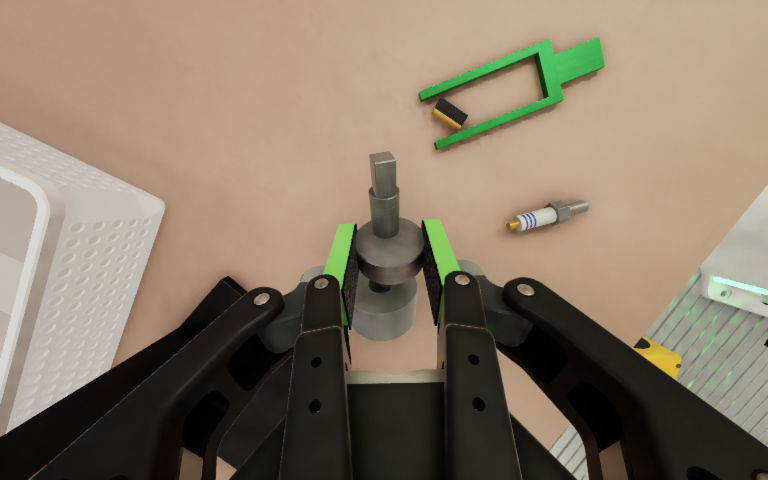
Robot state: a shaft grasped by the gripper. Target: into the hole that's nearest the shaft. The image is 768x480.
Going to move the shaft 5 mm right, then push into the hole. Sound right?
No. That move goes the wrong way. Tilt the shaft's back end 10° away from the camera, pivoting on its leading end. Move the shaft 5 mm left. Then slide it straight in.
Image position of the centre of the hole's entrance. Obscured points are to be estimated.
(380, 283)
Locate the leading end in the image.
(388, 280)
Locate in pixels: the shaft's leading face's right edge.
(397, 280)
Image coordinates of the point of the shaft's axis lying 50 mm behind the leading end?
(385, 221)
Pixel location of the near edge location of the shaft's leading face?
(388, 288)
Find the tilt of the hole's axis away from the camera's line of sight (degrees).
45°
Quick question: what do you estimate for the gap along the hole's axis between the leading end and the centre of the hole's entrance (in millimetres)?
3 mm
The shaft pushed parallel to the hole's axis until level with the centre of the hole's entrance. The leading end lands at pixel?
(388, 283)
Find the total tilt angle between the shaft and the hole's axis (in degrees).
10°
